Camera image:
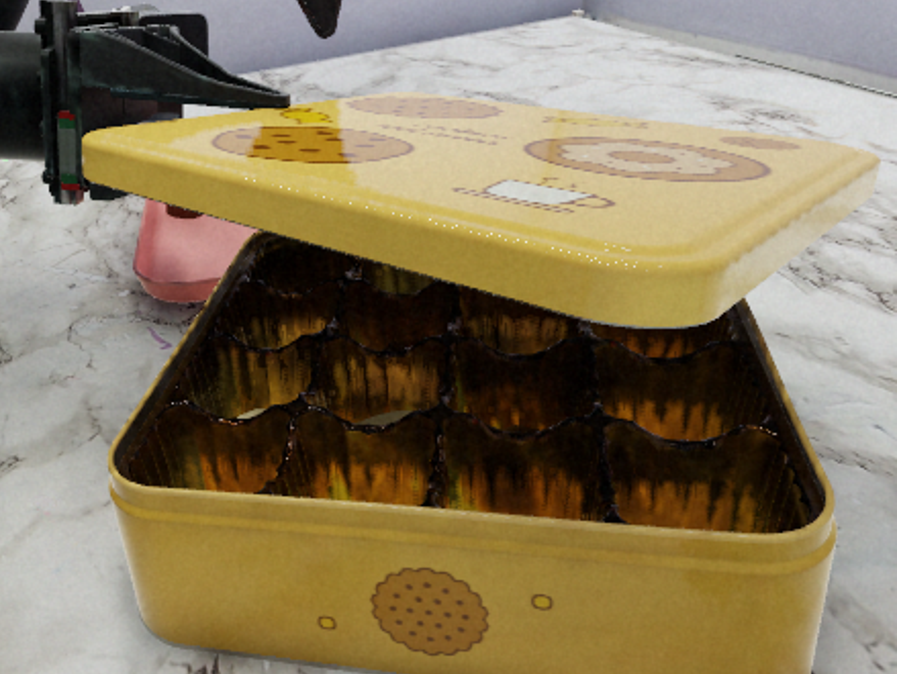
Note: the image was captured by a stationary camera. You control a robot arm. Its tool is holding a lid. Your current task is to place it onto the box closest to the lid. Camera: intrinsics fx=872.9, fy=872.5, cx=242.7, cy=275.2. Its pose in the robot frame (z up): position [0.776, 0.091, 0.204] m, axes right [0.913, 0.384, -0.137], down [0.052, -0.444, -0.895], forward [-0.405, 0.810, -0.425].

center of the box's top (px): (448, 326)
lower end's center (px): (475, 181)
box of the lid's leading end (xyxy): [54, 118, 883, 350]
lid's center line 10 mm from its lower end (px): (478, 150)
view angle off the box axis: 60.3 degrees
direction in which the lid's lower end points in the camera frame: [-0.02, 0.95, 0.32]
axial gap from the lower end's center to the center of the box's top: 45.8 mm
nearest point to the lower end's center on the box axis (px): (442, 196)
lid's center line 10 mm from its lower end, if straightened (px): (474, 151)

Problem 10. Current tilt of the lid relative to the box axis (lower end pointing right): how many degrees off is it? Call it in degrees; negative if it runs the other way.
-7.6

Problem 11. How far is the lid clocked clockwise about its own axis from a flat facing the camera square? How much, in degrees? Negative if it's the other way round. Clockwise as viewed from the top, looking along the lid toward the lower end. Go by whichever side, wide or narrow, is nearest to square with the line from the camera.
28.5

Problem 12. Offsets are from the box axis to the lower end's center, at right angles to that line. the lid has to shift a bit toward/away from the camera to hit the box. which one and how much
toward, 11.0 mm

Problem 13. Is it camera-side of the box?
No.

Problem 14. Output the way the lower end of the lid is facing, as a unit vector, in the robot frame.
[-0.10, -0.17, -0.98]

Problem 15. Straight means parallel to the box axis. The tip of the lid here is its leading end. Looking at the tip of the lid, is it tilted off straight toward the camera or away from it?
Toward

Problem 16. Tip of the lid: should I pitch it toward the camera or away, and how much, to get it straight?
Away, 8.4°

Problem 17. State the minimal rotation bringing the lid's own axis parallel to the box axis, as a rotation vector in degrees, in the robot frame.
[10, -6, 0]

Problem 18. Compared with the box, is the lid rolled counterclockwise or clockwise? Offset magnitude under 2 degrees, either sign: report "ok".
clockwise

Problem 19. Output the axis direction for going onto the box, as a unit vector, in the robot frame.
[0.00, 0.00, -1.00]
